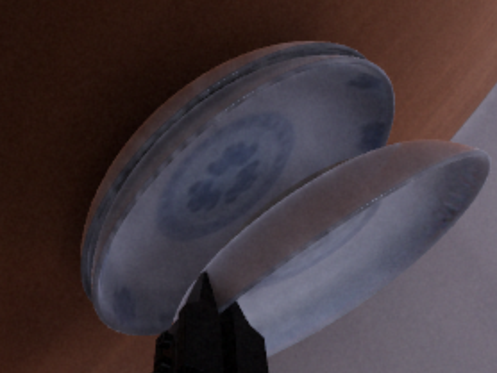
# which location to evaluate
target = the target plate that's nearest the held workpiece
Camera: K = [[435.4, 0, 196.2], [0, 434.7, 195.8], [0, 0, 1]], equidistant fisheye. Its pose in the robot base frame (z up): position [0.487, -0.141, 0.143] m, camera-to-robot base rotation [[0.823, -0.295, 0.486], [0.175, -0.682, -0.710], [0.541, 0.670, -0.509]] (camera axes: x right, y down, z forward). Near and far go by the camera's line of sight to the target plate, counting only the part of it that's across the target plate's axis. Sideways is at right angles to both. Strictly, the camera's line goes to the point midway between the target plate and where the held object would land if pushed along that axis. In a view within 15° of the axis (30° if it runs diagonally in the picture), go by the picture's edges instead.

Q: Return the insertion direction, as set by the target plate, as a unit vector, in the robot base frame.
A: [0.00, 0.00, -1.00]
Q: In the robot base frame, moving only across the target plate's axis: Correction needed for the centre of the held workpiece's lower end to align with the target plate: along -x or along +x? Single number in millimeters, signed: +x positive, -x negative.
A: -20
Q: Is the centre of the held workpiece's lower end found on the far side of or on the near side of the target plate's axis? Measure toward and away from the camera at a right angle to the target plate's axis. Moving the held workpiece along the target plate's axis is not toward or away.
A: far side
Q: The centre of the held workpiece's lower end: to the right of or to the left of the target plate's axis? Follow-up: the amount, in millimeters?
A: right, 13 mm
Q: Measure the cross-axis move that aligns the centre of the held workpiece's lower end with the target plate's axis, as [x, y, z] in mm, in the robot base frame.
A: [-20.0, 3.2, 0.0]
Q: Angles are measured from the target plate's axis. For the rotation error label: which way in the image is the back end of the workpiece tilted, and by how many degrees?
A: Left, 7.7°
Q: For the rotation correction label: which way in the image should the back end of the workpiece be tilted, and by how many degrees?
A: Right, 7.7°
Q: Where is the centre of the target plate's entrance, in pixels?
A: (266, 222)
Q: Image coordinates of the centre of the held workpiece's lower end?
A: (305, 231)
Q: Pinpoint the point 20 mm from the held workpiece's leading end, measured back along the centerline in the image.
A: (324, 259)
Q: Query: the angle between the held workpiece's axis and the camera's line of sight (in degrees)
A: 71.1°
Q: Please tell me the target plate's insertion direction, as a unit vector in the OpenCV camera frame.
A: [-0.54, -0.67, 0.51]
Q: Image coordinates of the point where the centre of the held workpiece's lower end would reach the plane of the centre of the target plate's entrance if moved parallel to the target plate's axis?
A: (290, 214)
